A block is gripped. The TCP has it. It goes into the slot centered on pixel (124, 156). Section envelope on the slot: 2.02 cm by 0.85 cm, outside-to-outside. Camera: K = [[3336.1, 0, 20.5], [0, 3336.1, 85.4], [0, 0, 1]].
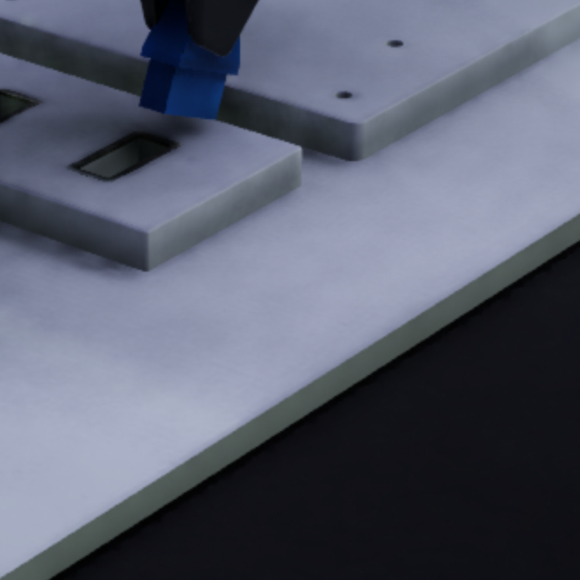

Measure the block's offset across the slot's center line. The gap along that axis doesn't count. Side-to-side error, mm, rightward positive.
11 mm
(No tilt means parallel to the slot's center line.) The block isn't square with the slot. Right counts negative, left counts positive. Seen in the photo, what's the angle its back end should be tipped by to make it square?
14°
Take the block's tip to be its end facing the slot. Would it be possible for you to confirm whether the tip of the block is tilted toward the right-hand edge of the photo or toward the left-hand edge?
It is tilted toward the left-hand edge.
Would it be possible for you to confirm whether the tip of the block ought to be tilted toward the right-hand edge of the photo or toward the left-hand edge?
It ought to be tilted toward the right-hand edge.
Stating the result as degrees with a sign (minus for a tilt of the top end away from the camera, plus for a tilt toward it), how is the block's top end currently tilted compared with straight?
-19°
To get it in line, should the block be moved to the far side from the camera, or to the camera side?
To the camera side, 9 mm.
